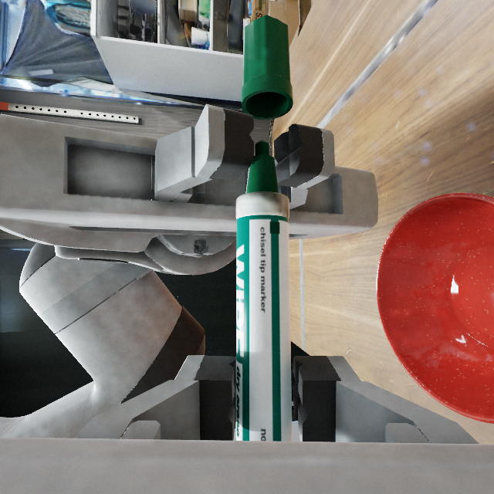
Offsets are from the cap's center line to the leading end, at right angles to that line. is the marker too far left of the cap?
yes
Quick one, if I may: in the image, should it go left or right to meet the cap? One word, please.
right
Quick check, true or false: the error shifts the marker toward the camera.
True
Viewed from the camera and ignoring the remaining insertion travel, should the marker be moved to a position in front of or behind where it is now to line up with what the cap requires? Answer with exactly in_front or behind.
behind
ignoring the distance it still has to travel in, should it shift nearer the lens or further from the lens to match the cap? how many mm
further from the lens, 3.3 mm
